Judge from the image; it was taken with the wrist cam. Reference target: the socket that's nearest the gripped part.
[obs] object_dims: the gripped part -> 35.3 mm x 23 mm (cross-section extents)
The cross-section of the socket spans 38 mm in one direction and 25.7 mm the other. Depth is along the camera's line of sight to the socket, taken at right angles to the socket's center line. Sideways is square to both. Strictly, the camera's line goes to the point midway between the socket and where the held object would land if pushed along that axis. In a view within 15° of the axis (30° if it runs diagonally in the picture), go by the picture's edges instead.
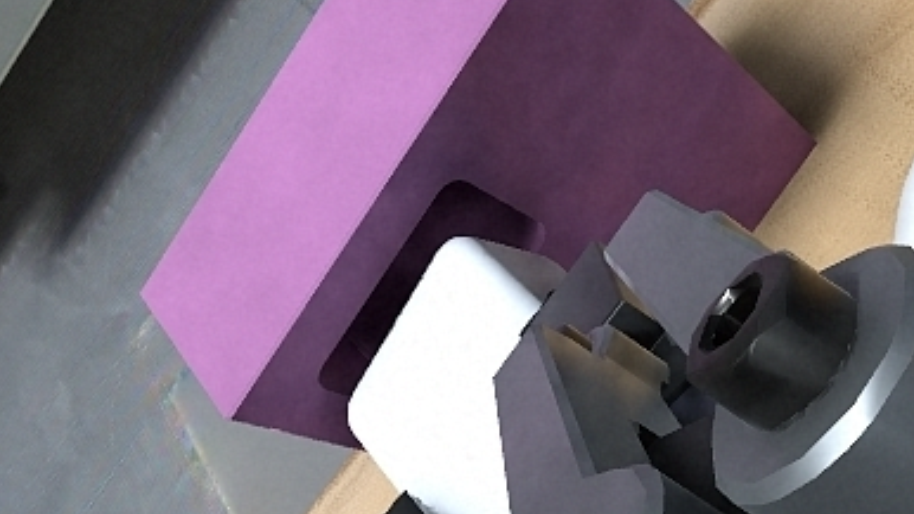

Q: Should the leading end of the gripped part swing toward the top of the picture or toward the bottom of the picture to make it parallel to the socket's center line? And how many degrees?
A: down, 1°
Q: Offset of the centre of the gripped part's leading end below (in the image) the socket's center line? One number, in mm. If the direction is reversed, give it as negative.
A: 2.3
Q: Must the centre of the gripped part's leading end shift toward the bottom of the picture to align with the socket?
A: no
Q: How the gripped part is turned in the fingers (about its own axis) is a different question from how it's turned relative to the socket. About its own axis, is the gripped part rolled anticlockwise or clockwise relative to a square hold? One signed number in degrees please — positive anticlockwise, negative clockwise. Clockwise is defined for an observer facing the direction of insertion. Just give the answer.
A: 7
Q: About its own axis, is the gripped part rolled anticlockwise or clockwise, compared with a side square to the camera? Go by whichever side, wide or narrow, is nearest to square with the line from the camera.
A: anticlockwise
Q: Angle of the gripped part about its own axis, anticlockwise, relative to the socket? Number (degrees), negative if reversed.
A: 8
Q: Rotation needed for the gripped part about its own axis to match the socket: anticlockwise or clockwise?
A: clockwise
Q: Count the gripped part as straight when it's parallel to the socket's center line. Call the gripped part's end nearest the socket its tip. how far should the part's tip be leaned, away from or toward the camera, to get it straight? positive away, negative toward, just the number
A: +4°
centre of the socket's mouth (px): (436, 304)
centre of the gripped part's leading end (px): (439, 328)
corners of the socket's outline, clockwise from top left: (451, 172), (553, 230), (423, 417), (309, 385)
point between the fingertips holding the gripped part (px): (505, 394)
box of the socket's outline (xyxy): [309, 172, 553, 417]
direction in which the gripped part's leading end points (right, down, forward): [-0.58, -0.56, 0.60]
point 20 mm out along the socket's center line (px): (510, 377)
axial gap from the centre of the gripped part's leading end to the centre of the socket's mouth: 3.5 mm
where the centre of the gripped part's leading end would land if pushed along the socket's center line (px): (427, 316)
